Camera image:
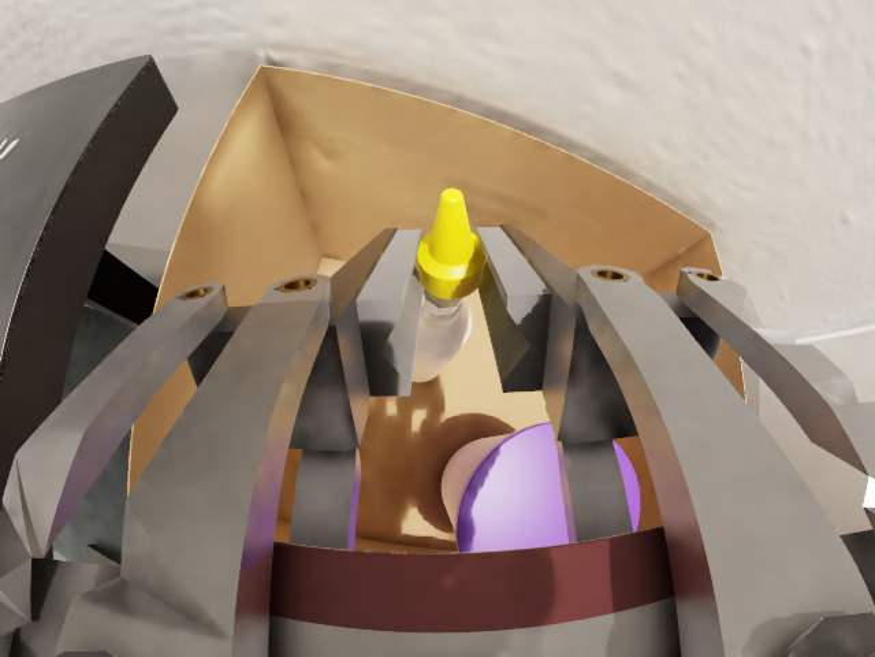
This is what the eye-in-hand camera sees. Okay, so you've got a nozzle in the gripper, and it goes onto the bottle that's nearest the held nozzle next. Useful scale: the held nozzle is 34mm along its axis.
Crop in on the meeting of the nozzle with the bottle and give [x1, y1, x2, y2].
[390, 150, 580, 340]
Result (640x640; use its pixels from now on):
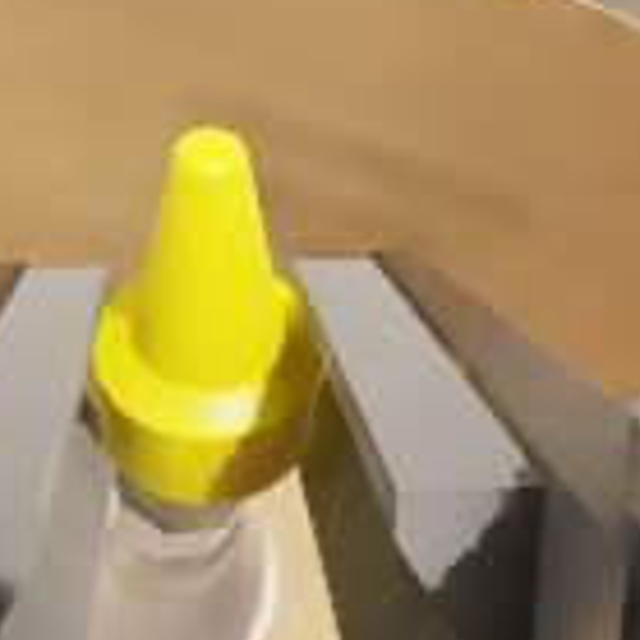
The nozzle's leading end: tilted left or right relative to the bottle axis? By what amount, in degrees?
11° right
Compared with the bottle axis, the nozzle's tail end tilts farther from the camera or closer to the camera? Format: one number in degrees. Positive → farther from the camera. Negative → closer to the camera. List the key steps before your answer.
Leading end at (205, 417)
30 mm back along its center line: (209, 186)
If it were straight, that would be at (268, 253)
The difference has a component of 48.8 px farther from the camera
At about 11.25 px/mm, that's 48.8 / 11.25 = 4.3 mm
Its tail end leans asin(4.3 / 30) = 8° that way, so its leading end points closer to the camera
=> 8
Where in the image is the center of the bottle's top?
(182, 466)
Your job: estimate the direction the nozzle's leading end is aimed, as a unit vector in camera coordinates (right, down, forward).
[0.02, 0.45, 0.89]
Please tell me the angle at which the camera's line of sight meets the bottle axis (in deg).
23
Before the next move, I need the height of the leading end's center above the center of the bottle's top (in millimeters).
13.9
